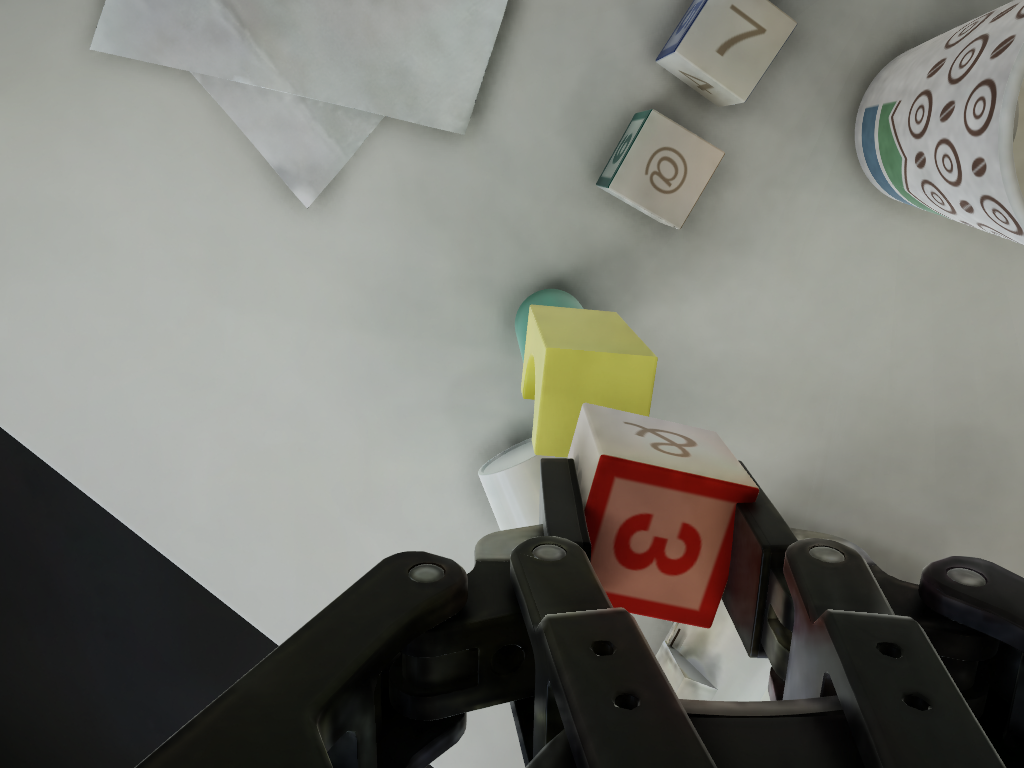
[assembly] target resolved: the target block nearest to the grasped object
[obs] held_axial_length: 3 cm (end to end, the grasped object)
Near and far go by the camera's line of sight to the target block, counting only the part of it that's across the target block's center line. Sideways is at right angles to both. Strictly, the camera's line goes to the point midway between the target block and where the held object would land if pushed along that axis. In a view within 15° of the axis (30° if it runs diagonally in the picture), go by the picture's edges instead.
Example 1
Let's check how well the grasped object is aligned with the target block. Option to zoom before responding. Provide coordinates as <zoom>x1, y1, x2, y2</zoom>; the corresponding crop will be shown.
<zoom>450, 230, 810, 590</zoom>
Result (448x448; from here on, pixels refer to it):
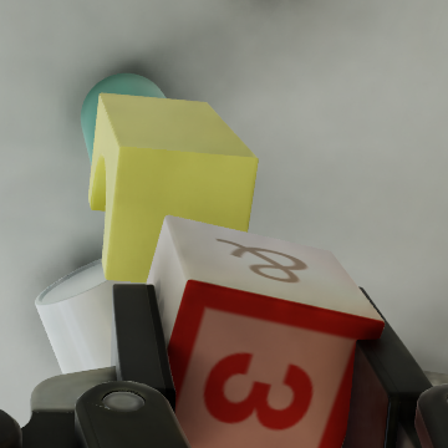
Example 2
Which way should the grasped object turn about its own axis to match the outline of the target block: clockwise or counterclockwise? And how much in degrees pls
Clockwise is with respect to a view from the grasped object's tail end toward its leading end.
counterclockwise, 8°
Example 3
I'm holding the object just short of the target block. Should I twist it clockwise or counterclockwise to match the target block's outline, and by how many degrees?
Counterclockwise, 8 degrees.
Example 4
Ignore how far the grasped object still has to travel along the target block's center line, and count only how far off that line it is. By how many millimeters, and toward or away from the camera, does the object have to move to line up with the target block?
7 mm toward the camera.
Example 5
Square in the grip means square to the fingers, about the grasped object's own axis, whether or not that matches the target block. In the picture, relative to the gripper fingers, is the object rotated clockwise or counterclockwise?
It's rotated clockwise.
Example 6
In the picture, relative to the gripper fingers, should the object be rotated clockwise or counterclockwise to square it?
It should be rotated counterclockwise.
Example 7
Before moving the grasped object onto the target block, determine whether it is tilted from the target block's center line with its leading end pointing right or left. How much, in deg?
right, 2°
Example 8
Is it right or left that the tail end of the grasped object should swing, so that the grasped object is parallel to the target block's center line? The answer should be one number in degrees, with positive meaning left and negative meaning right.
-2
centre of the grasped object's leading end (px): [225, 310]
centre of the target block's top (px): [181, 219]
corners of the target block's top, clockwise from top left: [118, 145], [260, 157], [240, 290], [103, 280]
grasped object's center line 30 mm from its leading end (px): [258, 392]
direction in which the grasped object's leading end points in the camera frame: [-0.02, -0.29, 0.96]
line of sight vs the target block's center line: 19°
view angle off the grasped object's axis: 25°
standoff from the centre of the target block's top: 33 mm
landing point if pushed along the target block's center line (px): [195, 249]
